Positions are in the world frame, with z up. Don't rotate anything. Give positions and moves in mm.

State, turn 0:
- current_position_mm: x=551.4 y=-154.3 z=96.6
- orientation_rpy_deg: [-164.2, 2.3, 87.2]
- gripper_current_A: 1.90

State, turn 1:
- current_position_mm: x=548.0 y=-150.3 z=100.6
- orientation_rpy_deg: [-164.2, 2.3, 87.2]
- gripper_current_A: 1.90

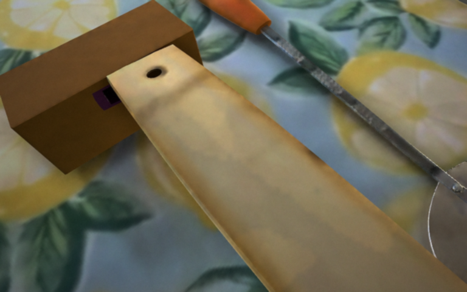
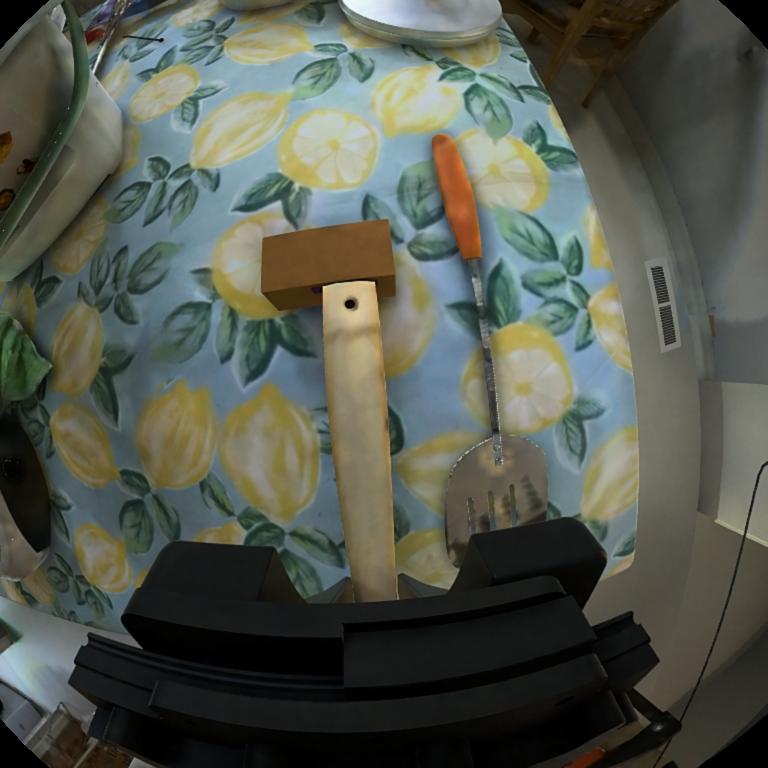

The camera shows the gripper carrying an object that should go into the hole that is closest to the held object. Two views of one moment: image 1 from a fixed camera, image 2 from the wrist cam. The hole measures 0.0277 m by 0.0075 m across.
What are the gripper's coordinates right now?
x=548.0 y=-150.3 z=100.6
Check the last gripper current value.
1.90 A
